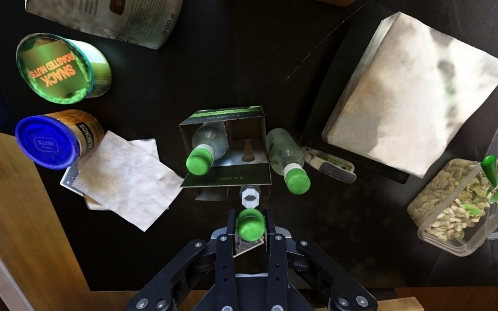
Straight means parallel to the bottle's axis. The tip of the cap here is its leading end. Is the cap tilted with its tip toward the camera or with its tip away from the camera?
It's tilted 15° with its tip away from the camera.
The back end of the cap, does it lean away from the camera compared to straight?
No
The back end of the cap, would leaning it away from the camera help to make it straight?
Yes
